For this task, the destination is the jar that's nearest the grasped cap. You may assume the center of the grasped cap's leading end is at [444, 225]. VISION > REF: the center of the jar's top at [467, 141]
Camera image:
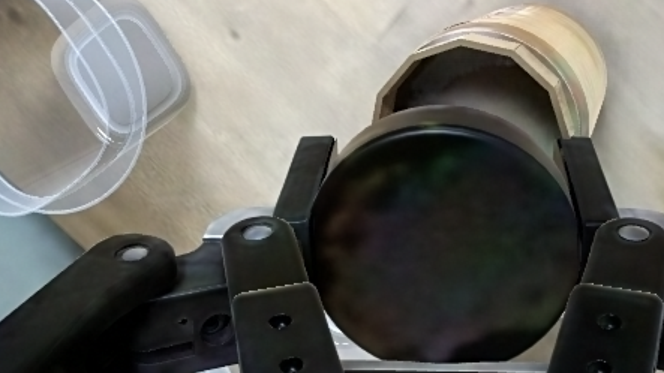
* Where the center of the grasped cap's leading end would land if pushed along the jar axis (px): [465, 195]
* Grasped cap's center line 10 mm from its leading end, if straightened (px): [432, 242]
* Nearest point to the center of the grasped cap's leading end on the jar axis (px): [446, 164]
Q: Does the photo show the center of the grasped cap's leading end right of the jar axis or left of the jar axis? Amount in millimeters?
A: 0.2 mm left
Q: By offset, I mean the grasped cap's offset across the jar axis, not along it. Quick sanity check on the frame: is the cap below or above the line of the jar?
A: Below
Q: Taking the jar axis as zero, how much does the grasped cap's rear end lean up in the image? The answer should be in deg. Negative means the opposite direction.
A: -6
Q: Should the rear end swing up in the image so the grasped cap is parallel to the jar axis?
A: Yes
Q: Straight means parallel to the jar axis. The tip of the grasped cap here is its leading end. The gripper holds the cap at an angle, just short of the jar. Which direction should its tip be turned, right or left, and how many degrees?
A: Right, 11 degrees
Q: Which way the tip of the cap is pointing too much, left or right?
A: It points too much to the left.
